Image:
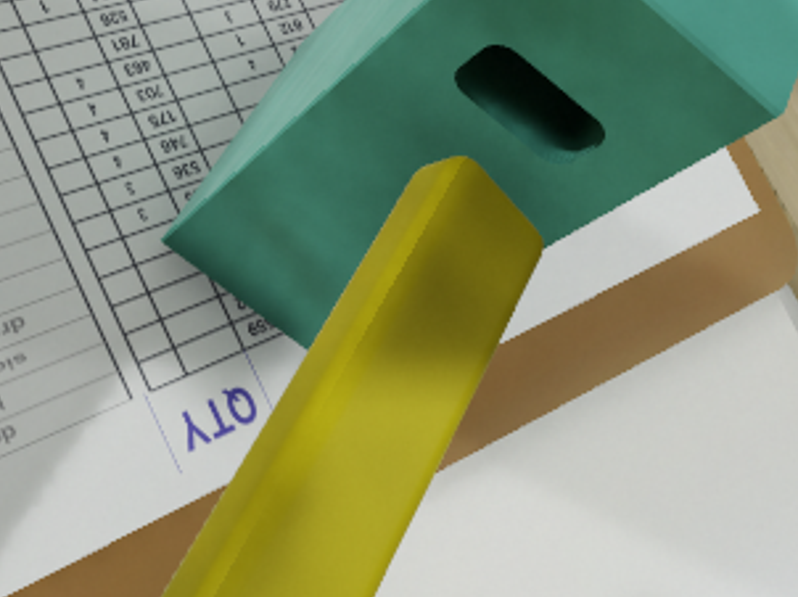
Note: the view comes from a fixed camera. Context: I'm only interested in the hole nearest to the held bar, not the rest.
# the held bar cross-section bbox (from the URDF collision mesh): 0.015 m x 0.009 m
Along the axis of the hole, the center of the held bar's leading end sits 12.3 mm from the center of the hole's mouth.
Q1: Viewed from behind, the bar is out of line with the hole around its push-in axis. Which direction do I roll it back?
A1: Counterclockwise
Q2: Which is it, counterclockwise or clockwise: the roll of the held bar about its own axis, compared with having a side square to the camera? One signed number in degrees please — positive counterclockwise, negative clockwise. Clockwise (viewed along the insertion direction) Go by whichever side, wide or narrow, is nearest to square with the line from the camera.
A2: -31
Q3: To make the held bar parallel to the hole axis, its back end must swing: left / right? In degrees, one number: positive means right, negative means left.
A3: 0
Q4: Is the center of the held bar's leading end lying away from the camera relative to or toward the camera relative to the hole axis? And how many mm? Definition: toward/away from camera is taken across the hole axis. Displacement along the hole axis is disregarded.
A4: Away, 2.1 mm
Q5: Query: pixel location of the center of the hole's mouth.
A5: (529,106)
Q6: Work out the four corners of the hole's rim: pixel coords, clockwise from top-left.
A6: (445,78), (498,36), (615,135), (558,171)
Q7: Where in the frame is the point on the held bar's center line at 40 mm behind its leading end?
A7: (308,528)
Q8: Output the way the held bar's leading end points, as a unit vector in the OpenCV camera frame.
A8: [0.39, -0.68, 0.62]
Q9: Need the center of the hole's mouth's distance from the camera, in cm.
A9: 15.0 cm
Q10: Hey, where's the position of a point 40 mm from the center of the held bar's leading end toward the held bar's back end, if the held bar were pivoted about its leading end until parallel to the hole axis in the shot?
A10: (309,531)
